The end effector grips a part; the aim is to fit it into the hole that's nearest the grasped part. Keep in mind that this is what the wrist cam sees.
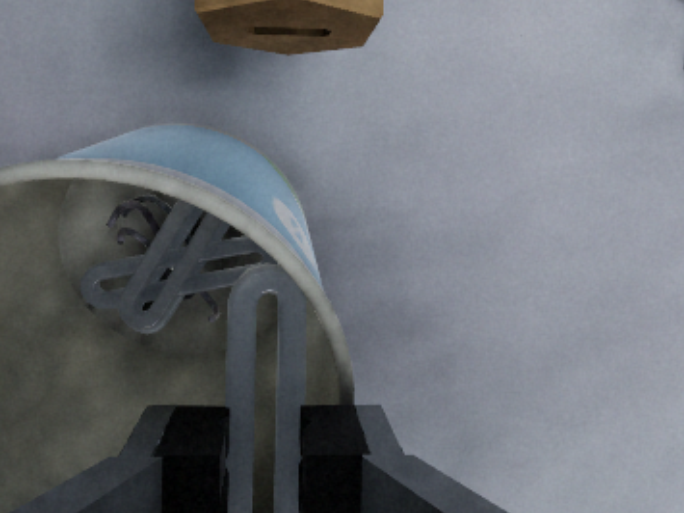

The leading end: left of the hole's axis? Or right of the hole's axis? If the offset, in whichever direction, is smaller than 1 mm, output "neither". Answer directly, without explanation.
left
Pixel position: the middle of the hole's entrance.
x=288, y=31
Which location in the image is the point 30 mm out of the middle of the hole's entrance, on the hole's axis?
x=284, y=199
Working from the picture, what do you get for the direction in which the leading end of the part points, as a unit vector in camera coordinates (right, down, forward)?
[0.02, -1.00, 0.02]
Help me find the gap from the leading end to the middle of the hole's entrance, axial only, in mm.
41.7 mm
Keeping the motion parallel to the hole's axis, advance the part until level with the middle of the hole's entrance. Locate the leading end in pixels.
x=274, y=32
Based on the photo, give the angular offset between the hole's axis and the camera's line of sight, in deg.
73.4 degrees
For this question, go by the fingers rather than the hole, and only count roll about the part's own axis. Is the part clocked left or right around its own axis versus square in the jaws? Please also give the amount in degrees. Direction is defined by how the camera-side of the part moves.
right, 11.4 degrees
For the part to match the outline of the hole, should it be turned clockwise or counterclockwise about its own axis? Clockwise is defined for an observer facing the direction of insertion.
counterclockwise
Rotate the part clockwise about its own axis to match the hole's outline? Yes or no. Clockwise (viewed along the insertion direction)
no
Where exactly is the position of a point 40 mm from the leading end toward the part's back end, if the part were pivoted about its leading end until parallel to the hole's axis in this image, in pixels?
x=262, y=487
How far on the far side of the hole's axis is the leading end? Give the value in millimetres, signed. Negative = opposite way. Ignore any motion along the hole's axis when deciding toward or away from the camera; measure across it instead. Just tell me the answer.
0.7
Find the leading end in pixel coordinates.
x=268, y=264
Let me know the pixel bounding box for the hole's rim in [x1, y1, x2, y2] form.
[246, 26, 330, 36]
